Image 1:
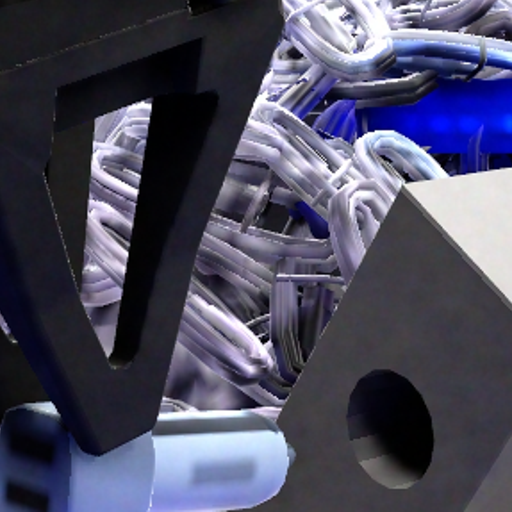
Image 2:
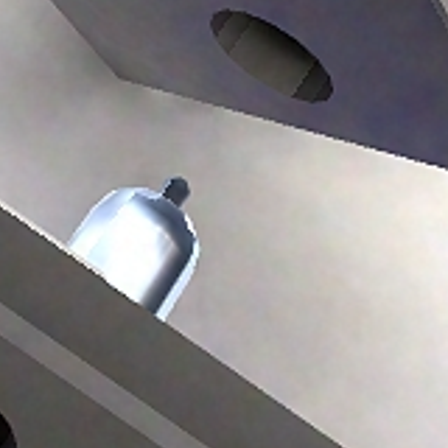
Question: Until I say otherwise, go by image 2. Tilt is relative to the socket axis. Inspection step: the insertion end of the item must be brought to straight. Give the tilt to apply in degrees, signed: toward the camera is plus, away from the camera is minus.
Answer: 8°
